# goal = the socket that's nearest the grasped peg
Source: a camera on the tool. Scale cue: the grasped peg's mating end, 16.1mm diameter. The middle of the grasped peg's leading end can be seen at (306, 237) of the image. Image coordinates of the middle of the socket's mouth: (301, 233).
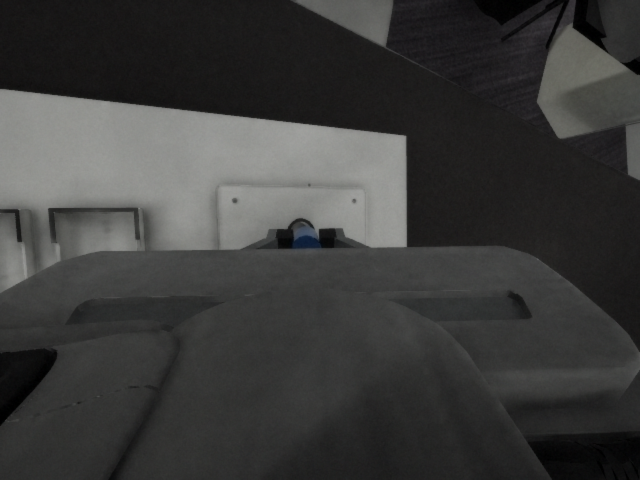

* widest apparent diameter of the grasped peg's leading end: 23 px
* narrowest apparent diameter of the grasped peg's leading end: 23 px
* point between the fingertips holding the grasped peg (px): (306, 238)
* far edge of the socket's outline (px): (312, 234)
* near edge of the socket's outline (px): (289, 232)
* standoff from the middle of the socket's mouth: 10 mm
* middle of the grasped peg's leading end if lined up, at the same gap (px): (306, 234)
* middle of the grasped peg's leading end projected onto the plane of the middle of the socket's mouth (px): (301, 237)
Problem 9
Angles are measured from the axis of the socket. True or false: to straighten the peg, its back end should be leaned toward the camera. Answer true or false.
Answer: false
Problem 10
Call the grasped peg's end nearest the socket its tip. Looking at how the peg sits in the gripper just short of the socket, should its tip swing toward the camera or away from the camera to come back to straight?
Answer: Its tip should swing 20.7° toward the camera.
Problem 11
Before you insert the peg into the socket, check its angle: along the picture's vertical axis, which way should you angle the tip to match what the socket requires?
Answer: Down
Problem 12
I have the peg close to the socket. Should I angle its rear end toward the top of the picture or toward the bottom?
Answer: Top
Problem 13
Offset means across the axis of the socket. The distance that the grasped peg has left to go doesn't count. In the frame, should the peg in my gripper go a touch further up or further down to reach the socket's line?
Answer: up
